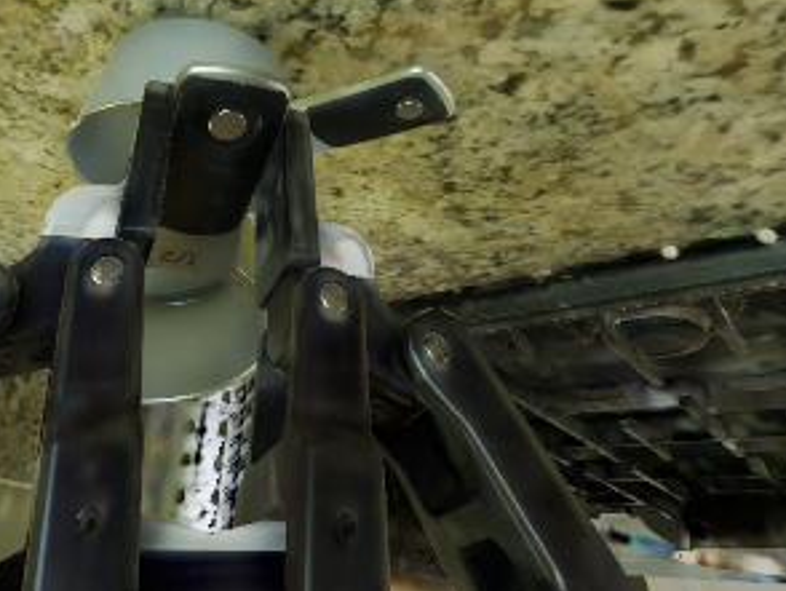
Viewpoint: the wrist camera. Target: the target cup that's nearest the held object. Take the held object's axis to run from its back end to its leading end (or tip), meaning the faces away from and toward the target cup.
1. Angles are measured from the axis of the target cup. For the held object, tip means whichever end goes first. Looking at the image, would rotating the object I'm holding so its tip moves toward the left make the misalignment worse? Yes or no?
Yes
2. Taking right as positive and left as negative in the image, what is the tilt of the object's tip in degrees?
-5.8°
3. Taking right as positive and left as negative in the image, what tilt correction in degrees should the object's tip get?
5.8°
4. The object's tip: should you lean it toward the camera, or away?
toward
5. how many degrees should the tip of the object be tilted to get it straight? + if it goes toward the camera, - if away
+14.5°
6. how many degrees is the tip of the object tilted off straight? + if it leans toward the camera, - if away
-14.5°
